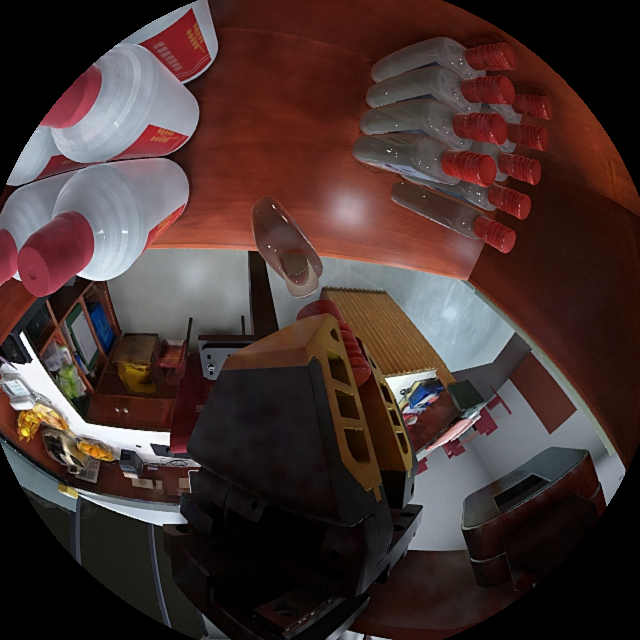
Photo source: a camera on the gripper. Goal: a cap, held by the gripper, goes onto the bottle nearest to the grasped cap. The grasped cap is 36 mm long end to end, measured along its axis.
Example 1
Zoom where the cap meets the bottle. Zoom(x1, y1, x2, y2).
zoom(260, 240, 380, 360)
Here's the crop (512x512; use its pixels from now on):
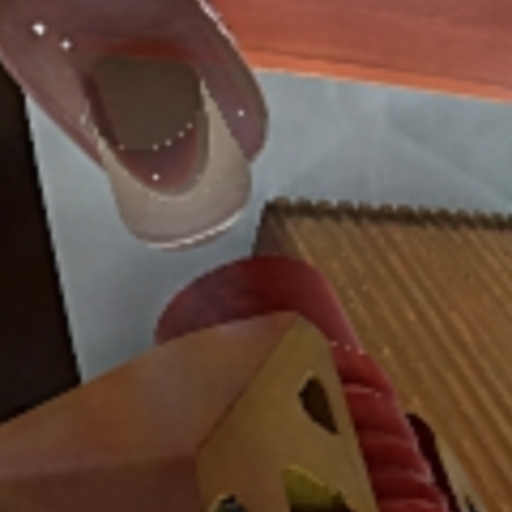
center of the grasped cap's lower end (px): [244, 323]
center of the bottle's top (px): [185, 192]
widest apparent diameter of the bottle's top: 139 px
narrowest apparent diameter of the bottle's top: 116 px
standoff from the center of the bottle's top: 29.6 mm
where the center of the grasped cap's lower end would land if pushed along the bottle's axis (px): [186, 189]
